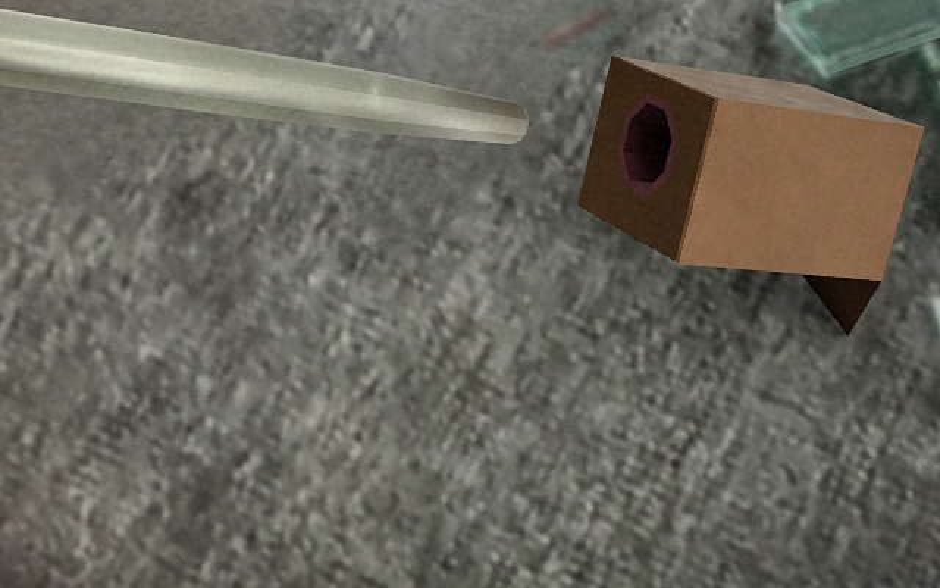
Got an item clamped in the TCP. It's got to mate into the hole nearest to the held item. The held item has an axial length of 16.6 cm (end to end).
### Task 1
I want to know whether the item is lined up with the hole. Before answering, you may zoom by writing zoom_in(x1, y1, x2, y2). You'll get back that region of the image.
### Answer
zoom_in(320, 0, 770, 450)
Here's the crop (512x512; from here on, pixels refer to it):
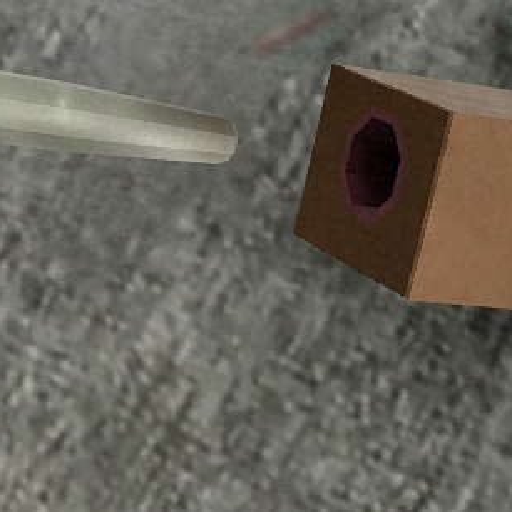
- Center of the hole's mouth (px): [372, 165]
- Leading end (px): [228, 141]
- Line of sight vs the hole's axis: 57°
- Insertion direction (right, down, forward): [0.88, 0.06, 0.47]
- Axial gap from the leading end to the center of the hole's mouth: 28.1 mm
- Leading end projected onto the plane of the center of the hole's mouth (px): [381, 160]
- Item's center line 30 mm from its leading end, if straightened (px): [48, 118]

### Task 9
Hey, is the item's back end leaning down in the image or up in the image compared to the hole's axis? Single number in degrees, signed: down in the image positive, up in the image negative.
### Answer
-1

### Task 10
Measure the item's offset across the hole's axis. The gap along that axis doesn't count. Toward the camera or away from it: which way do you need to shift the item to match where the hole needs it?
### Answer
Away

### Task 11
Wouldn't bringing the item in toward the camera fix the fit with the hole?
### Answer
No

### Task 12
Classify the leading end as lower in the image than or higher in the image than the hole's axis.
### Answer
Higher

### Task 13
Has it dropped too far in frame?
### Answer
No
